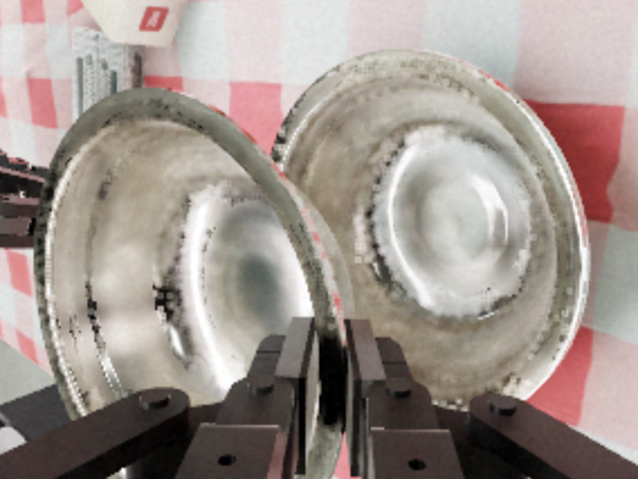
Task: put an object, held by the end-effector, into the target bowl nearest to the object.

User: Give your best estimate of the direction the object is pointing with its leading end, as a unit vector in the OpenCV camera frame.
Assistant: [0.58, -0.14, 0.80]

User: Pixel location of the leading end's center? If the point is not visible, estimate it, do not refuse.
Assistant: (262, 290)

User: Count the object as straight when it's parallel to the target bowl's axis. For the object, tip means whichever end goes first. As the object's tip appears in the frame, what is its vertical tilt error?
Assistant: Tip tilted down

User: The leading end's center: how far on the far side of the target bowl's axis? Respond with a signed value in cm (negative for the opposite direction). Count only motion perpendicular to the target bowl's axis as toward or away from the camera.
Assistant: 3.3

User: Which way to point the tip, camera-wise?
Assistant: Toward the camera.

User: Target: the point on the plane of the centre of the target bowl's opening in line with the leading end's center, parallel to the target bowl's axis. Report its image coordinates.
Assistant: (331, 265)

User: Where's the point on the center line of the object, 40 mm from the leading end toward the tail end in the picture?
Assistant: (167, 322)

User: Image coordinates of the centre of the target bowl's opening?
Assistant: (394, 244)

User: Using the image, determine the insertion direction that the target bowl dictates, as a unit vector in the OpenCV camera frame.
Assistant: [0.63, -0.19, 0.75]

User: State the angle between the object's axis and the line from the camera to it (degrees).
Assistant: 46 degrees
